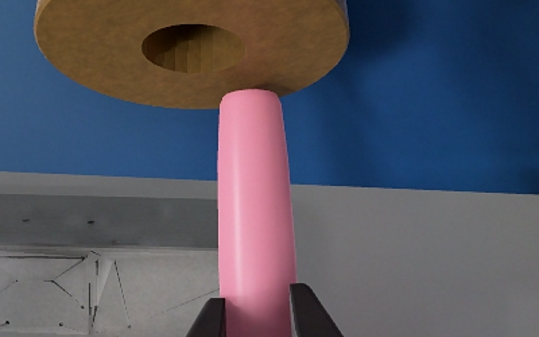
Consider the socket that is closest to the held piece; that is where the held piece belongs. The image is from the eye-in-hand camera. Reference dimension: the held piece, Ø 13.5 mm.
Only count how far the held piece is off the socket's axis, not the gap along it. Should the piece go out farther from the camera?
No
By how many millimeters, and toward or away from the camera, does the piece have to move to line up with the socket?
12.4 mm toward the camera.
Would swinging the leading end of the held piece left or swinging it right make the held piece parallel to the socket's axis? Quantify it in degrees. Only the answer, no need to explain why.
1° right
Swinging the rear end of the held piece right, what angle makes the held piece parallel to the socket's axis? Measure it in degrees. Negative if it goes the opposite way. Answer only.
-1
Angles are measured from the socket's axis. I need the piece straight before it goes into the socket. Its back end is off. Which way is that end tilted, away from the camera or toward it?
Away from the camera.
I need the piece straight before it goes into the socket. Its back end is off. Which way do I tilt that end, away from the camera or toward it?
Toward the camera.
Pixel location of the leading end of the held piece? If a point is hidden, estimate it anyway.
x=250, y=97
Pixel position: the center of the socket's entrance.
x=194, y=50
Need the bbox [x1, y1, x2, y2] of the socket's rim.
[141, 23, 246, 73]
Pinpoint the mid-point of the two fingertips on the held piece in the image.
x=258, y=321
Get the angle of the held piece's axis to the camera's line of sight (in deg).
74
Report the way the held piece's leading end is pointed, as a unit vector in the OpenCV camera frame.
[-0.04, -0.93, 0.37]
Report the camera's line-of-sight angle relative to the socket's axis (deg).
62
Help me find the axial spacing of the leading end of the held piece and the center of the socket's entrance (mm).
3.7
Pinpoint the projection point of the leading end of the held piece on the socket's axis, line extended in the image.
x=193, y=68
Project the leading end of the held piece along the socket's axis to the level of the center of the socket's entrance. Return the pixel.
x=249, y=80
